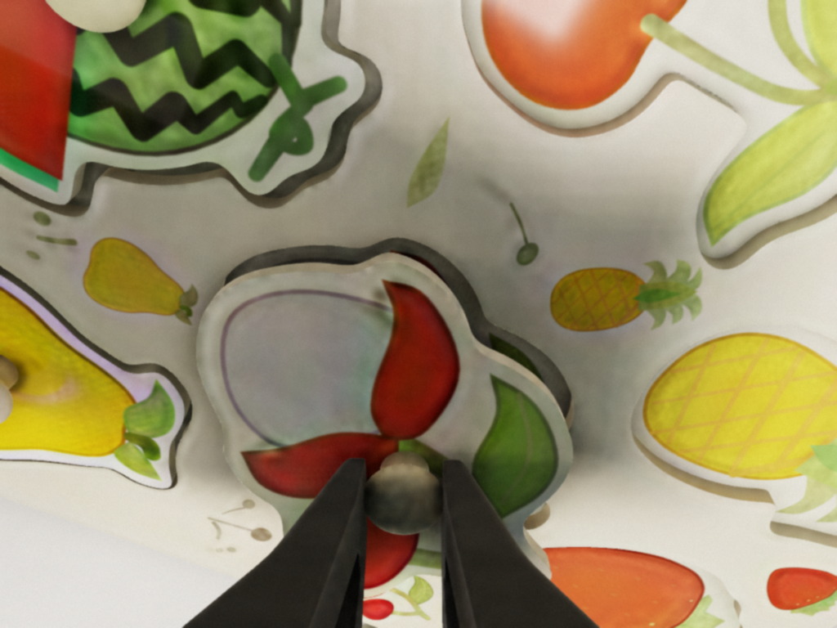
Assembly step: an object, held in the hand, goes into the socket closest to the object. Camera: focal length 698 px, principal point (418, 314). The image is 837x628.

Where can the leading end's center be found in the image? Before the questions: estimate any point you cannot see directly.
(398, 440)

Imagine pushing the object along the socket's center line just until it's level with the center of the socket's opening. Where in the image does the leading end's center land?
(401, 407)

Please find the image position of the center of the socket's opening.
(405, 408)

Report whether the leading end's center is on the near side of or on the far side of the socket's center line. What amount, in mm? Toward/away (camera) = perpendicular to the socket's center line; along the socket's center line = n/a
0.3 mm to the near side

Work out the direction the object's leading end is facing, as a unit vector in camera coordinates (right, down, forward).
[0.00, -0.41, 0.91]

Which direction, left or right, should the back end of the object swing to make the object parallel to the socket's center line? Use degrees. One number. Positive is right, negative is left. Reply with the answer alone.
-1

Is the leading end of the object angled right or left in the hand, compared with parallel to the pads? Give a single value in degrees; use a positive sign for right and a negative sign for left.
0

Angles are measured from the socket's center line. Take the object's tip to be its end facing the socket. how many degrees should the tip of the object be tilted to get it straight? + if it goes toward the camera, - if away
+10°

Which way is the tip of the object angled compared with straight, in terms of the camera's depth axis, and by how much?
Away from the camera, 10°
